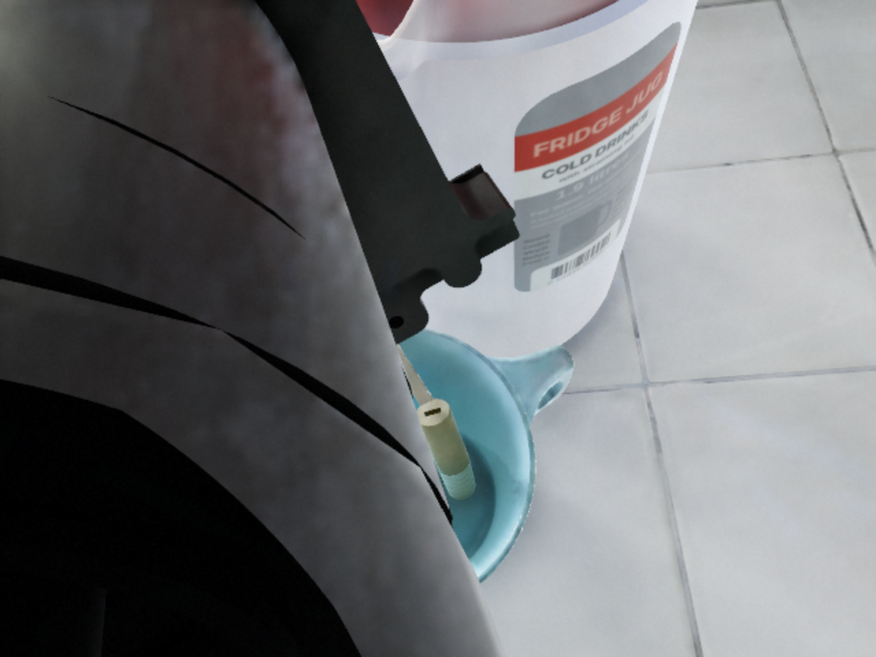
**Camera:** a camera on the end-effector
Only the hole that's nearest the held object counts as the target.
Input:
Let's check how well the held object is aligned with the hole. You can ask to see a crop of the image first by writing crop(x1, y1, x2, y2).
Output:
crop(350, 340, 490, 480)
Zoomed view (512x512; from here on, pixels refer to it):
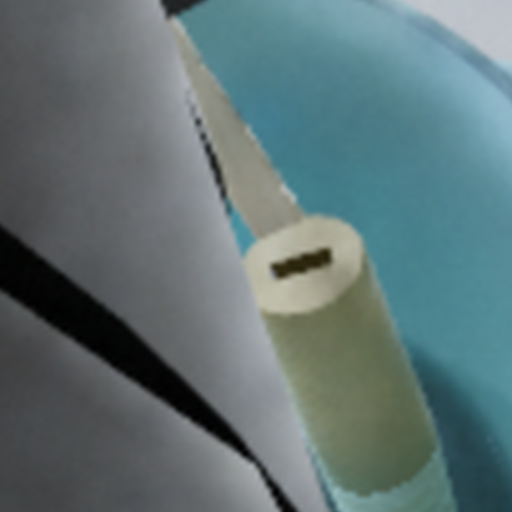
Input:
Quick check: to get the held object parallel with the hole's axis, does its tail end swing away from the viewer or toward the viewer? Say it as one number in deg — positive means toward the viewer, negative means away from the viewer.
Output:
+11
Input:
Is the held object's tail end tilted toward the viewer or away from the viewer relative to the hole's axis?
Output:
away
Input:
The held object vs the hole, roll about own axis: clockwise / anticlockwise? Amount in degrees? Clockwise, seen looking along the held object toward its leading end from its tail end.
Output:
Can't tell exactly from this view: probably between 8 degrees clockwise and 23 degrees anticlockwise. A closer look or another angle would help.
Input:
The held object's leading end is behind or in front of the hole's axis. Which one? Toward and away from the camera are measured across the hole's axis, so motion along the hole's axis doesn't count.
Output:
behind
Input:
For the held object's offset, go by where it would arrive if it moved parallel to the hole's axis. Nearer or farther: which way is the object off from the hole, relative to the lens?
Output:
Farther
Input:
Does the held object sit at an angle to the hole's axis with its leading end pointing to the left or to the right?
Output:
right
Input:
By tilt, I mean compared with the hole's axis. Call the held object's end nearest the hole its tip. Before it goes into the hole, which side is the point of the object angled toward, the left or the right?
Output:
It's angled toward the right.
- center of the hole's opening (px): (301, 264)
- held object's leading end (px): (280, 226)
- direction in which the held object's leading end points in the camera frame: [0.46, 0.76, 0.46]
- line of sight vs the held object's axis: 58 degrees
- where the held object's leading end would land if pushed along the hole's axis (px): (291, 251)
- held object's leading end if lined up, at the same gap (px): (290, 238)
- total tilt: 15 degrees
